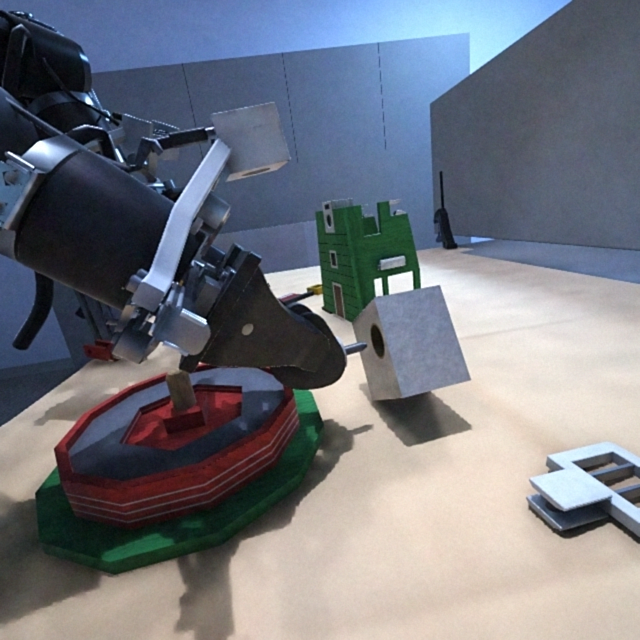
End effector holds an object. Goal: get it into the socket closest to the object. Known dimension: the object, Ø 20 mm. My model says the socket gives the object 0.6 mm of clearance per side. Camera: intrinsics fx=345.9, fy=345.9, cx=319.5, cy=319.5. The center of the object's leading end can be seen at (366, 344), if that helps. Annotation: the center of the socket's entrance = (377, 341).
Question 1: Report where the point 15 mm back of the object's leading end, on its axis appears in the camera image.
(344, 351)

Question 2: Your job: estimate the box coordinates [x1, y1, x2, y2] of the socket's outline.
[371, 324, 384, 357]

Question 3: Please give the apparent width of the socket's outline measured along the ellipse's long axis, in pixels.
33 px

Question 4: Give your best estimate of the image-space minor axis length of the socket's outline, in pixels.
11 px

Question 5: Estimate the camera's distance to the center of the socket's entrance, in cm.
22.4 cm

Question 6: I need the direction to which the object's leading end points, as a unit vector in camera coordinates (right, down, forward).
[0.94, -0.24, 0.25]

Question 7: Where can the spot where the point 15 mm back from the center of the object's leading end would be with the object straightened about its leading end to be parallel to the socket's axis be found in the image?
(343, 349)

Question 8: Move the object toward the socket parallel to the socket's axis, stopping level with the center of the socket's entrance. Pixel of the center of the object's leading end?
(378, 342)

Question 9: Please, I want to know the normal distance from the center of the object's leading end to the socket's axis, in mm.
2.4 mm
